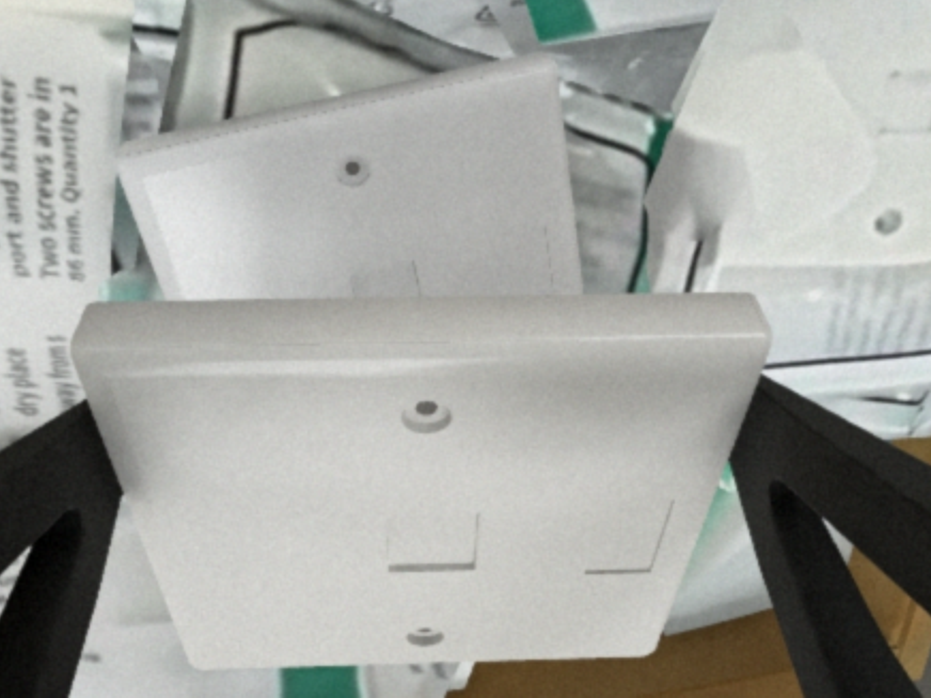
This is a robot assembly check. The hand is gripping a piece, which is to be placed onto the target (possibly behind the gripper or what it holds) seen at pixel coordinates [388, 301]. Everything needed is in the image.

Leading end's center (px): (424, 491)
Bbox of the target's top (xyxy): [121, 66, 597, 499]
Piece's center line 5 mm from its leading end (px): (425, 520)
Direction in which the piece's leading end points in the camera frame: [-0.03, -0.59, 0.80]
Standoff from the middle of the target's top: 47.4 mm
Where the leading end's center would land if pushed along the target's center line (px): (392, 333)
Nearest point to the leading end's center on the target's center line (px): (419, 452)
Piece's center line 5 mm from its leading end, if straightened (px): (429, 514)
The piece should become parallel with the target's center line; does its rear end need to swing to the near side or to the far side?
Near side
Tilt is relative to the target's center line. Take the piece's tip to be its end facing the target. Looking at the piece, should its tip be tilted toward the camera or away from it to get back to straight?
away
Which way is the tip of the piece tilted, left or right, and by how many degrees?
Right, 9 degrees
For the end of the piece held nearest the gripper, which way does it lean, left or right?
left
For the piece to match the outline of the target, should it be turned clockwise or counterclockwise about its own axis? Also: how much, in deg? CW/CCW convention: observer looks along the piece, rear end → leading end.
Counterclockwise, 10°
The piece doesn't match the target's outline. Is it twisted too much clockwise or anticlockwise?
clockwise
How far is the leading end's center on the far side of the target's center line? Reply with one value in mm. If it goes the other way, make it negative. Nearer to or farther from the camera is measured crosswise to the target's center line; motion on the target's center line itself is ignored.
+8.2
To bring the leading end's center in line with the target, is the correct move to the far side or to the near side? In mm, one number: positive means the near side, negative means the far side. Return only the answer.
+8.2
